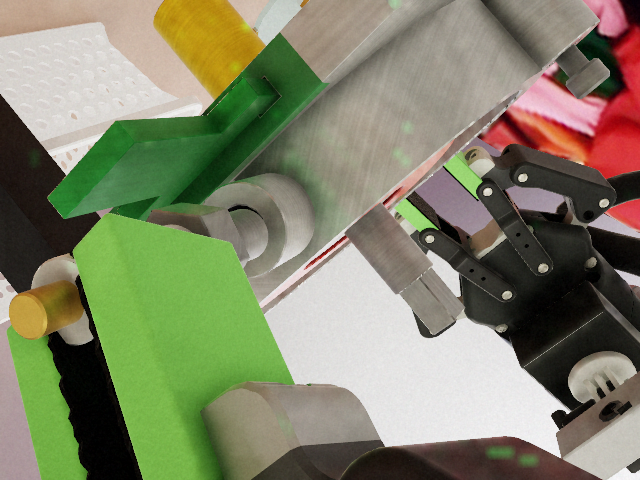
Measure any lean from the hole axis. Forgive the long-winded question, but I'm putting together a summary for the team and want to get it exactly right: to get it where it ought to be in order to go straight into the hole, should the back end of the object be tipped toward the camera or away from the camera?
Toward

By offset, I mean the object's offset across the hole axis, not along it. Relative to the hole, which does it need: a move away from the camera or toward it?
away
